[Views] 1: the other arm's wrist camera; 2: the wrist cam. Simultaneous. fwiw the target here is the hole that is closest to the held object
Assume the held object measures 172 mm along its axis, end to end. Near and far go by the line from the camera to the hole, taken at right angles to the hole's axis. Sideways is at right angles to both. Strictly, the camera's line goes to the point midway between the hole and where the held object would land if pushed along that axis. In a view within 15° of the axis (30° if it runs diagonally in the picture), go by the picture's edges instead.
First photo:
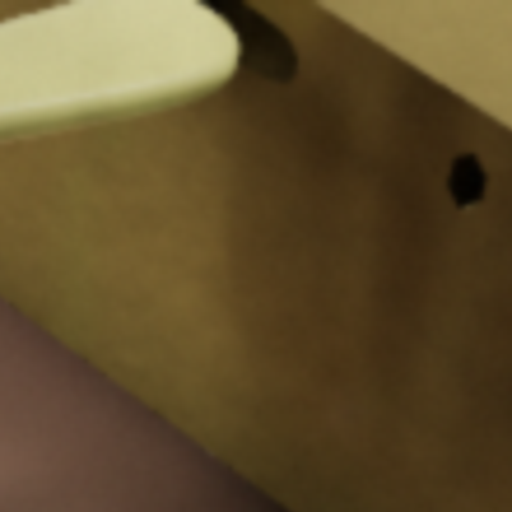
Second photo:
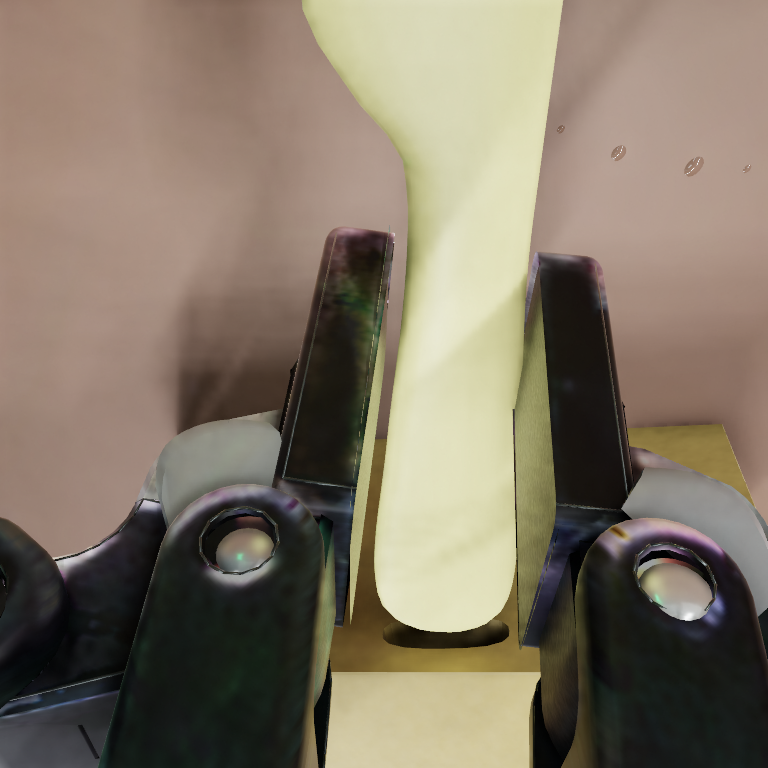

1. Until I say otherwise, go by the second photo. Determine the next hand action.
Tilt the held object's rear end 7° left and 9° to the far side, pivoting on its leading end. Shift the held object 0.9 mm right and 1.7 mm to the far side. Then push it straight in.
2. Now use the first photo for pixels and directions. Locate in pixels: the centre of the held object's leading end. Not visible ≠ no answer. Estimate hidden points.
[221, 30]
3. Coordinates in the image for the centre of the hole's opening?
[237, 31]
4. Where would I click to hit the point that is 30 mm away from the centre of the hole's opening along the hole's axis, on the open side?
[89, 119]
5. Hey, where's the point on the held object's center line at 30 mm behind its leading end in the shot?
[56, 70]
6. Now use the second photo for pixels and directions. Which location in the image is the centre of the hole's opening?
[445, 632]
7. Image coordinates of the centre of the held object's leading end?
[439, 625]
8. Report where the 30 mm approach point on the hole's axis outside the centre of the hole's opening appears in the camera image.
[429, 519]
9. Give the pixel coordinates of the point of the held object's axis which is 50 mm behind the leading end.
[456, 443]
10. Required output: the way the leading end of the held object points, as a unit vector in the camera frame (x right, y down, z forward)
[0.00, 0.72, 0.70]
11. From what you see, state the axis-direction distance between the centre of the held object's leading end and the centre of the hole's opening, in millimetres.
4.5 mm
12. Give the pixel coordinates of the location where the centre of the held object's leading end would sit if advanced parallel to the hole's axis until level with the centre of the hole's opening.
[441, 640]
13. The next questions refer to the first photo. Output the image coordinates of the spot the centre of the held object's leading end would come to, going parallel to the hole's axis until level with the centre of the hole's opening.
[243, 17]
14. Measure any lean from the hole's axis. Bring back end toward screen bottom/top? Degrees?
Toward screen bottom, 11°
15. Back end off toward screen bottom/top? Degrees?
Toward screen top, 11°
